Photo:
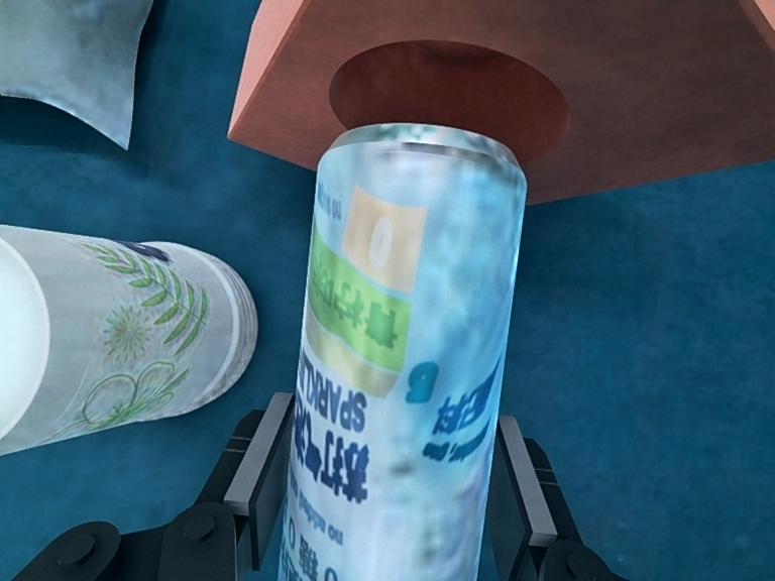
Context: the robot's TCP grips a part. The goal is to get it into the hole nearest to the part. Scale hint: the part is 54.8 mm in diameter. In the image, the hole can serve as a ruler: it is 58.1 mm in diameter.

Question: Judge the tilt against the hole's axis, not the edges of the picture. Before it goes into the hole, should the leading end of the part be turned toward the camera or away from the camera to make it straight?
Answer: away
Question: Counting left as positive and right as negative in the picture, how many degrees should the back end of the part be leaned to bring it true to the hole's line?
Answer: 4°
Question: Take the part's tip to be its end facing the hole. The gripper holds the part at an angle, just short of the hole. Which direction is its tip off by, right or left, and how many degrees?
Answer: Left, 4 degrees
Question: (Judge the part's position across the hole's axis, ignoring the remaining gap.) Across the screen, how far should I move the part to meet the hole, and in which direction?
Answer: 3.7 mm to the right
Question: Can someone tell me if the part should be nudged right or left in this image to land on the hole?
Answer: It should be nudged right.
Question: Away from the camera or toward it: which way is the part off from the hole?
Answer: away
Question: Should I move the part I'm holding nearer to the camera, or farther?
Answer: I should move it nearer.
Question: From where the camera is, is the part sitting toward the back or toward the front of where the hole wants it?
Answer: back
